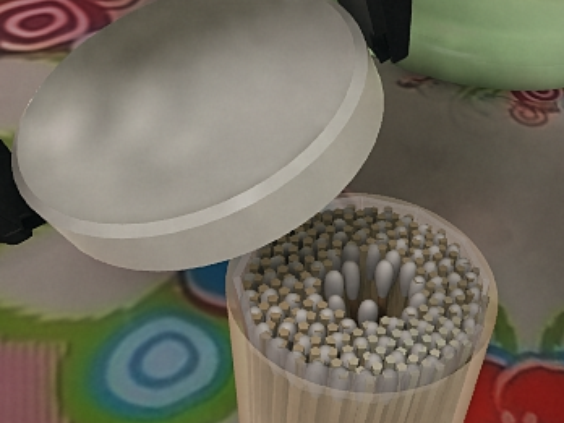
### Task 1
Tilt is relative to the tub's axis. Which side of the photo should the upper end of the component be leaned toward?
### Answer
The right.
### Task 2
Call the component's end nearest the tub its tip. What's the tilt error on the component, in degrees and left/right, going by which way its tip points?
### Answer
22° right
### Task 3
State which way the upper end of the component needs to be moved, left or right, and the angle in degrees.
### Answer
Right, 22 degrees
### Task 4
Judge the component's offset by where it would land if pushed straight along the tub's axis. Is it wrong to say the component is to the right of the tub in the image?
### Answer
Yes
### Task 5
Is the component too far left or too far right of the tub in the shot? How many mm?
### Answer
Left, 26.0 mm
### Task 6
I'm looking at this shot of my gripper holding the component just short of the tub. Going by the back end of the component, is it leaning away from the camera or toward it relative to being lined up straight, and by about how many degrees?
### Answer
Toward the camera, 8°
